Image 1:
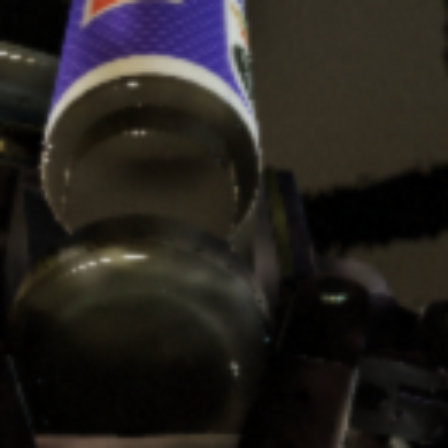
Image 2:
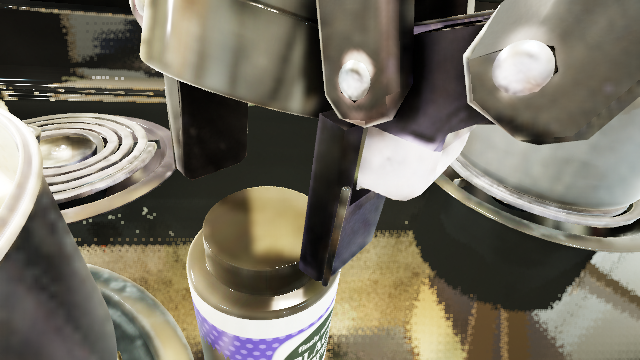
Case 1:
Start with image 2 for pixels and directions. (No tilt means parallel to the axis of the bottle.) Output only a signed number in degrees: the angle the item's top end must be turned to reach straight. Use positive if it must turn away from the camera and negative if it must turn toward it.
-11.4
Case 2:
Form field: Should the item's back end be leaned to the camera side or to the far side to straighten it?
The back end should be leaned 11.4° to the camera side.
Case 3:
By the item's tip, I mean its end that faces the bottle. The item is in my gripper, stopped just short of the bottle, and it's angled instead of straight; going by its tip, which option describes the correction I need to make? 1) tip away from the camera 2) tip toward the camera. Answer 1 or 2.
1
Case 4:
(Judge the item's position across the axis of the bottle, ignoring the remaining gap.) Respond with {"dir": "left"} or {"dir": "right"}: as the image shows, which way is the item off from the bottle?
{"dir": "left"}
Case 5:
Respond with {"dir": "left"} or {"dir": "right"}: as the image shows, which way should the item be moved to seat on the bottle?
{"dir": "right"}
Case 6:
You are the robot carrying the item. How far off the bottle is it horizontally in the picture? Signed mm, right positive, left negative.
-2.0 mm
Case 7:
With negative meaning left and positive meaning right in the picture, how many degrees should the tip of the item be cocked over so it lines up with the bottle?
13.0°
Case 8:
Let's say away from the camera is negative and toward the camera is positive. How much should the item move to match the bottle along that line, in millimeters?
-0.8 mm
